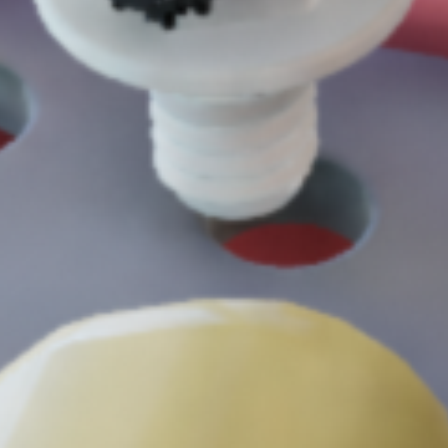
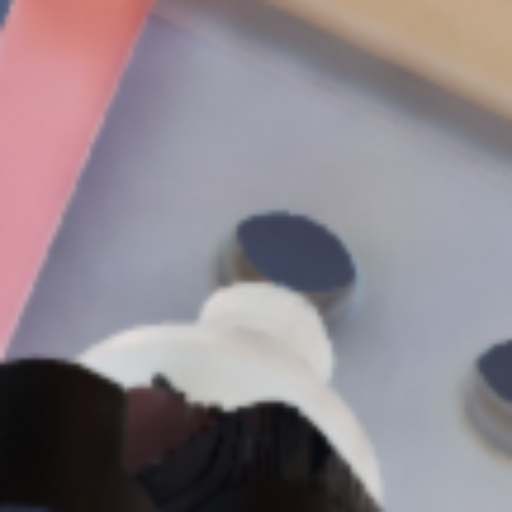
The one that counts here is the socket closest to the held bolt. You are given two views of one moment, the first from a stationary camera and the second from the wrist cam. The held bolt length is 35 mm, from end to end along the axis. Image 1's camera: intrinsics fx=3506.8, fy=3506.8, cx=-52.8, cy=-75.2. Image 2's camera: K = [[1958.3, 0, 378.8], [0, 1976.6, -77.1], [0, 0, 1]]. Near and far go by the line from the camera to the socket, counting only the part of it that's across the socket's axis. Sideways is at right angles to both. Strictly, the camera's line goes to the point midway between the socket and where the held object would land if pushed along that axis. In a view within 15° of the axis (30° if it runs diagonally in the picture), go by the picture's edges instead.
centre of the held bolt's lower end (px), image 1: (237, 172)
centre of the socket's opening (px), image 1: (287, 207)
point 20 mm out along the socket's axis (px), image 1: (282, 41)
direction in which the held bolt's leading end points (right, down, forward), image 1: [0.09, 0.80, 0.59]
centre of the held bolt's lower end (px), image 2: (266, 329)
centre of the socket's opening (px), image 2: (285, 277)
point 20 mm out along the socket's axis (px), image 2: (239, 389)
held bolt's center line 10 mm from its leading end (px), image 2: (241, 386)
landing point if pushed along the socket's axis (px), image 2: (274, 310)
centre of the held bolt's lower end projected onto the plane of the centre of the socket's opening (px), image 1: (239, 201)
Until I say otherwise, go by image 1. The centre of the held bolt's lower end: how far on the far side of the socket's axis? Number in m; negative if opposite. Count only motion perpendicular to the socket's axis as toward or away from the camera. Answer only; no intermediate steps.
0.001
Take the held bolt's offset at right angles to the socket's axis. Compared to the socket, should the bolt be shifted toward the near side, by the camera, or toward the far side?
Toward the near side, 1 mm.
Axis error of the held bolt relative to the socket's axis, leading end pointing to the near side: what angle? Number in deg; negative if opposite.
0.9
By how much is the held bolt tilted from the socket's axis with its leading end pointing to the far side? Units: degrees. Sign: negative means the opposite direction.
-0.9
